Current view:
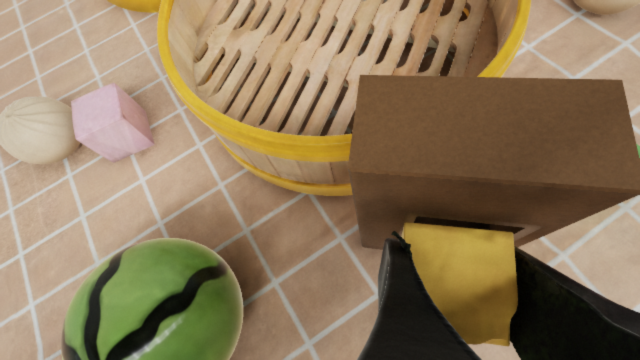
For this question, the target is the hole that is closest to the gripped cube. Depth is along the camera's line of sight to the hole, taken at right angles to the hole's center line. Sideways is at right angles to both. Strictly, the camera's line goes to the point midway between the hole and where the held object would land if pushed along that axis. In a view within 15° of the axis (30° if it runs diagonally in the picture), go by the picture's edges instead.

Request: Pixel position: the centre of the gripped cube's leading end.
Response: (448, 234)
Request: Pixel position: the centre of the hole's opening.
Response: (457, 233)
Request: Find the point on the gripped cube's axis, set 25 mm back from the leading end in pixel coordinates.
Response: (447, 304)
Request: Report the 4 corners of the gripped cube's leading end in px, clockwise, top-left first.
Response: (404, 221), (514, 231), (484, 245), (401, 236)
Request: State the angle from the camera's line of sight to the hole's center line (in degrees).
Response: 76.3°
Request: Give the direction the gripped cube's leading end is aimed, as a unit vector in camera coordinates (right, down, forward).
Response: [0.13, -0.95, 0.29]
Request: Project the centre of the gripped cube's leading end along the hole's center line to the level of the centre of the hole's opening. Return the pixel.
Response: (448, 225)
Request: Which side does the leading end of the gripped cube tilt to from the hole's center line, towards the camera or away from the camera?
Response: towards
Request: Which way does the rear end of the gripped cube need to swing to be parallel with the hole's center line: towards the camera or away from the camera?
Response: towards
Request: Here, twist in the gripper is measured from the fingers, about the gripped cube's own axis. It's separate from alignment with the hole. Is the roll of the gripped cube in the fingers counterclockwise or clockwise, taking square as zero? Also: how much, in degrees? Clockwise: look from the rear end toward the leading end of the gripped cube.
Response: counterclockwise, 12.5°
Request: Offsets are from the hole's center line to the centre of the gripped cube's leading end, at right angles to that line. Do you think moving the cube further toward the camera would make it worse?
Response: Yes
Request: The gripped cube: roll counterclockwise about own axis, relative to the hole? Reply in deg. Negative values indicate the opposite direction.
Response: 2.4
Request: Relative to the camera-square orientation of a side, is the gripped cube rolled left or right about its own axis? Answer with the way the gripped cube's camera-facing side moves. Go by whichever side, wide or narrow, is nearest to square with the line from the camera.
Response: right
